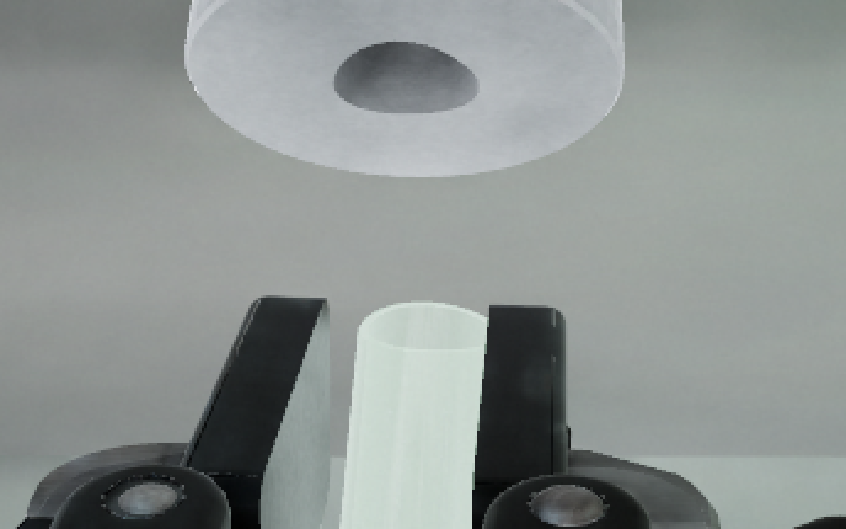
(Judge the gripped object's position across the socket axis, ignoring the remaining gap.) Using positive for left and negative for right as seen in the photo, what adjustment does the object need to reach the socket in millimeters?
+4.0 mm

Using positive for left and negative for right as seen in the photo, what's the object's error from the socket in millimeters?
-4.0 mm

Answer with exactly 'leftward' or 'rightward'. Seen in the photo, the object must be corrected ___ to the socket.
leftward

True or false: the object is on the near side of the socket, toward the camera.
False

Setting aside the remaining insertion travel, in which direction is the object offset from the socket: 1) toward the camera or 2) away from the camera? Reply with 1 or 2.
2
